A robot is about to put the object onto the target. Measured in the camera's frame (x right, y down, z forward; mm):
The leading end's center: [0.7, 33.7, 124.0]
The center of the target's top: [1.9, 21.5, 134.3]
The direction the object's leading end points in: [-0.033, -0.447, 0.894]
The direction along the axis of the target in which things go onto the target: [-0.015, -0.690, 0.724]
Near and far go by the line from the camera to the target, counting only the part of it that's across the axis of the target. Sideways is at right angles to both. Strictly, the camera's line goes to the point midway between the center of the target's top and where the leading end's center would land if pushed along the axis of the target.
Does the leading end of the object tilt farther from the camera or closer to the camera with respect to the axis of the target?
farther
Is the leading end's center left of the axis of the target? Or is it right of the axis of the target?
left
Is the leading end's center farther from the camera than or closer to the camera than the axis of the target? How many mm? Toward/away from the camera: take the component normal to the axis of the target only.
farther, 1.7 mm
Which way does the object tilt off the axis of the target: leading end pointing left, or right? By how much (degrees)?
left, 1°
